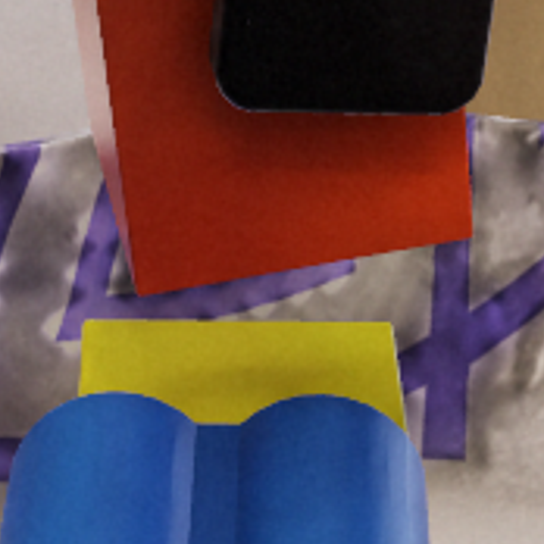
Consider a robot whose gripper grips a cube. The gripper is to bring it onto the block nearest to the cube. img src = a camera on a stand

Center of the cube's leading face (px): (275, 181)
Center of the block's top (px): (241, 386)
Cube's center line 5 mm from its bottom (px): (270, 131)
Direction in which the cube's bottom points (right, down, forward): [0.09, 0.81, 0.57]
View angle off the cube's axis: 58 degrees
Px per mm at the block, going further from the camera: 5.0
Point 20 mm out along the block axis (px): (244, 179)
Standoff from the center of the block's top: 0.0197 m
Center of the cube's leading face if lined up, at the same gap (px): (244, 183)
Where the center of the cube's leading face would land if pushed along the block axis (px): (271, 383)
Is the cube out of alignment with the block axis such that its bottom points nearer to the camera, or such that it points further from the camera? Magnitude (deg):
Further, 9 degrees
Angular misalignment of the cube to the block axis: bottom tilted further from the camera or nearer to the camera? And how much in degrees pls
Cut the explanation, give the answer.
Further, 9 degrees
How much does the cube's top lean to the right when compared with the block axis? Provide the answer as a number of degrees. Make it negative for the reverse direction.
-6
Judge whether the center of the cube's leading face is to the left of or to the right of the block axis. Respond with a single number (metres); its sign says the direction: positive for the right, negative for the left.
0.0027
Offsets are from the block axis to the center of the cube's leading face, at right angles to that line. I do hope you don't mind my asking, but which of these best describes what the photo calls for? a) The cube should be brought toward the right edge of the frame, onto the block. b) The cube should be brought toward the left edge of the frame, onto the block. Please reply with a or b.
b
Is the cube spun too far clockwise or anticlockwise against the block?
anticlockwise
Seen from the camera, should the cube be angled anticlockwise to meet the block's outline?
No
